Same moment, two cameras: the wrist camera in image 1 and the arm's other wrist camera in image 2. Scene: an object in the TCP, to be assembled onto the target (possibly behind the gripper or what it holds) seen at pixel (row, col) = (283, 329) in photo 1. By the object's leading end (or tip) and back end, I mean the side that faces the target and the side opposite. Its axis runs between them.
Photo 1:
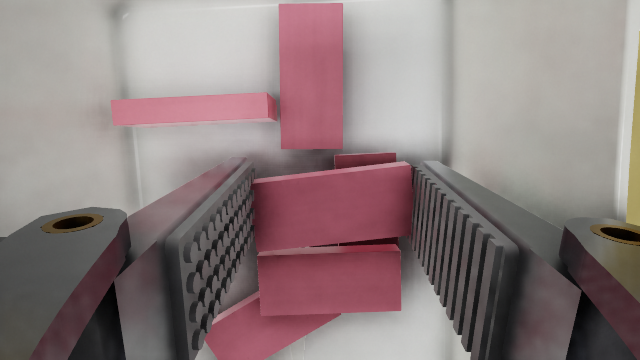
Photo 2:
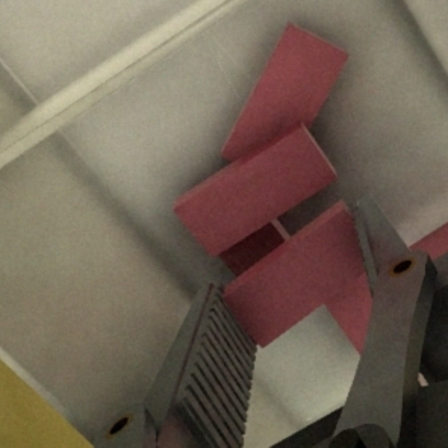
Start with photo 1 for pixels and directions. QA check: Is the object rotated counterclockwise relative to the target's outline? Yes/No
Yes
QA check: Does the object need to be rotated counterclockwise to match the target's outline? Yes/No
No
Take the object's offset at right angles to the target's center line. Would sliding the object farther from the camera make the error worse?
No
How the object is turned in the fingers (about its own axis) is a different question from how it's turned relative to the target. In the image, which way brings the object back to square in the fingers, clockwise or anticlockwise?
clockwise
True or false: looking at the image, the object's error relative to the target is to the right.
True
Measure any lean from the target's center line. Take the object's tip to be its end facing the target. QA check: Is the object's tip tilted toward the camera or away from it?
The tip is tilted 5° toward the camera.
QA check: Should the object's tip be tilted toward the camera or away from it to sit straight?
The tip should be tilted 5° away from the camera.
